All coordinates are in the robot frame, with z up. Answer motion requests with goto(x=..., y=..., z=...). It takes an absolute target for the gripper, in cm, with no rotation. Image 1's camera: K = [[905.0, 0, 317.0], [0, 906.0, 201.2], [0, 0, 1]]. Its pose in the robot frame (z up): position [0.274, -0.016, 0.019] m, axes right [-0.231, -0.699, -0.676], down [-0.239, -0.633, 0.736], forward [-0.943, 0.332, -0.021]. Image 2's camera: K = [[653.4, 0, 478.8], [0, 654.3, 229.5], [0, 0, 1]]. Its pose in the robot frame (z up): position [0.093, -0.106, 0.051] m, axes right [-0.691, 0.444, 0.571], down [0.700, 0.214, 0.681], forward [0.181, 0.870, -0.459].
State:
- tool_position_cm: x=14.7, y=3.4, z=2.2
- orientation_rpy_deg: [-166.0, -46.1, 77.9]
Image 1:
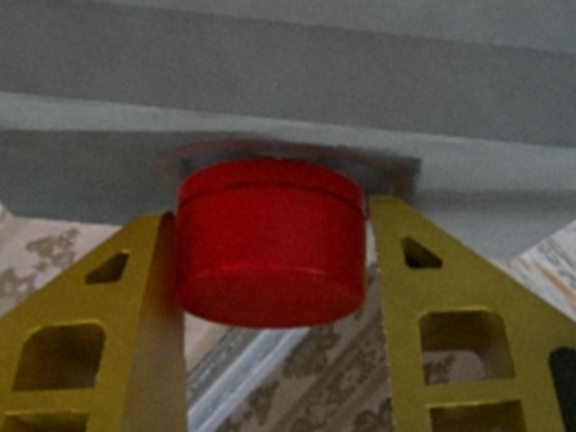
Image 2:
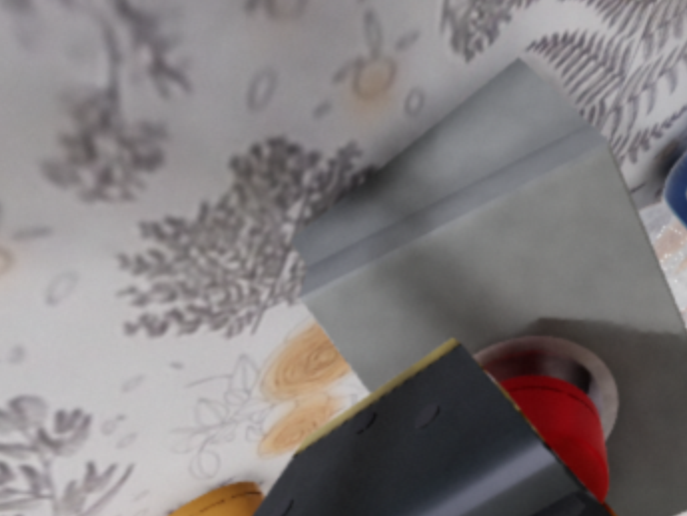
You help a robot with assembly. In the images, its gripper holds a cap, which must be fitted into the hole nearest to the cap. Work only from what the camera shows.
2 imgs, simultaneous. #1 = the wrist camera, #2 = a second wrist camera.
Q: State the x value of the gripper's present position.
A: 14.7
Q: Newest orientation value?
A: [-166.0, -46.1, 77.9]
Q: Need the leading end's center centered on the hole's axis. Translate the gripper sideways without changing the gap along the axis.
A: goto(x=14.7, y=3.3, z=2.1)
